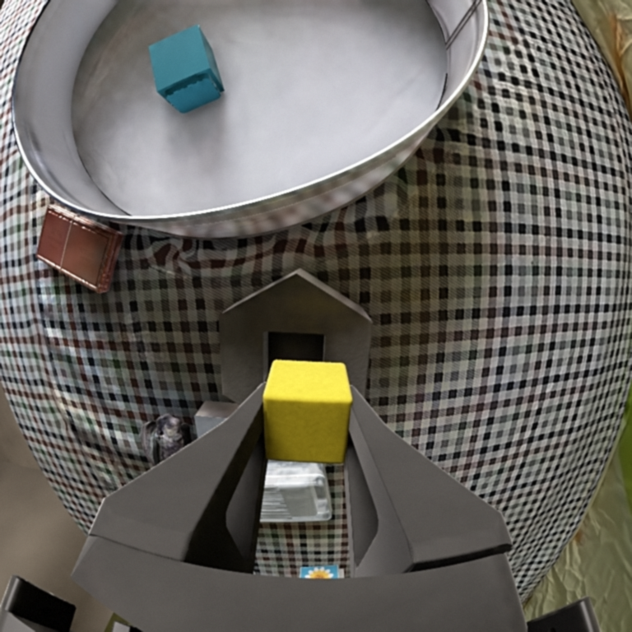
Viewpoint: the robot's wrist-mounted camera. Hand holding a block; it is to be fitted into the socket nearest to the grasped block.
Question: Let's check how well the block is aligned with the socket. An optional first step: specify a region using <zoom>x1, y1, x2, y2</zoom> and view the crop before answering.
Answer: <zoom>230, 280, 410, 460</zoom>
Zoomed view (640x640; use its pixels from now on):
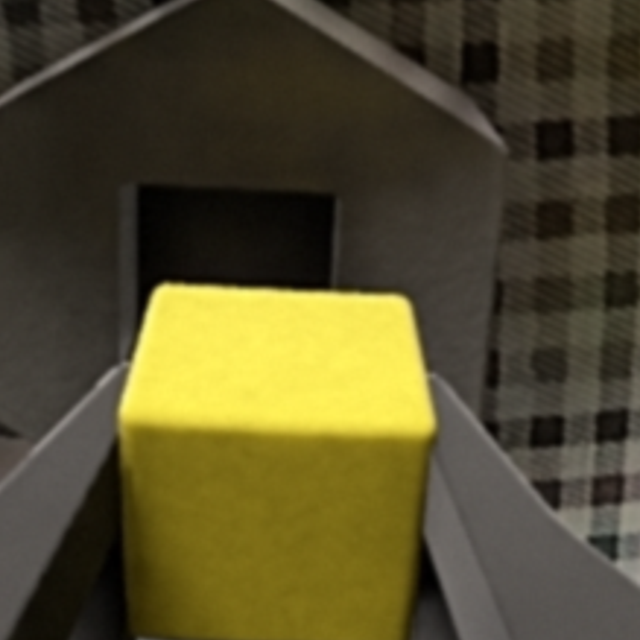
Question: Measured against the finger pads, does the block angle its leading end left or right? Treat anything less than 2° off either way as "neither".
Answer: neither
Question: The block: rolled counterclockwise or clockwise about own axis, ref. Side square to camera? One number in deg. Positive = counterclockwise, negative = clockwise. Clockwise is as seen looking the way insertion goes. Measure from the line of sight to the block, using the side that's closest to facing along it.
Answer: 1
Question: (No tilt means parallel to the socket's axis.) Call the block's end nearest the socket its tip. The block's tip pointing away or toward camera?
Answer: toward
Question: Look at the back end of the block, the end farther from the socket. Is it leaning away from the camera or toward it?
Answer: Away
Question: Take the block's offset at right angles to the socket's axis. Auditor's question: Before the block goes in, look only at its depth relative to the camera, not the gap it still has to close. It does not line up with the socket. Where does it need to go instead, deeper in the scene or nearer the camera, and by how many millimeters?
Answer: Deeper in the scene, 1.8 mm
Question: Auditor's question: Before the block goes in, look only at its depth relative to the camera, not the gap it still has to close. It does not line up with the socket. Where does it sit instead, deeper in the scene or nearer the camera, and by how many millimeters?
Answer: Nearer the camera, 1.8 mm
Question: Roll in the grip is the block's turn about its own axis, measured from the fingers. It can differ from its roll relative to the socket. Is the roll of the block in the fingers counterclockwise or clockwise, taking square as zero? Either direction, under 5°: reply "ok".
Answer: ok
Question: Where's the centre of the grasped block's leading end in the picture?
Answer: (277, 397)
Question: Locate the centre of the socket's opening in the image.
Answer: (226, 291)
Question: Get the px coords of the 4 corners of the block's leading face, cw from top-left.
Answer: (154, 279), (411, 292), (390, 501), (156, 489)
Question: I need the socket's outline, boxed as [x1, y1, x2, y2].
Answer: [119, 182, 341, 393]
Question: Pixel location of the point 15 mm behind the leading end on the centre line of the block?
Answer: (273, 472)
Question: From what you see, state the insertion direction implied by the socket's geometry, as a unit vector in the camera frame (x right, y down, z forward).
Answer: [0.00, -0.22, 0.98]
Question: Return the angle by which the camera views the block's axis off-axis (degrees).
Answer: 30
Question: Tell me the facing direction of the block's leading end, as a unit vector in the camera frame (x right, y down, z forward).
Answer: [0.01, -0.28, 0.96]
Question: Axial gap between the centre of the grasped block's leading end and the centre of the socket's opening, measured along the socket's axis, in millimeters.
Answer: 34.8 mm
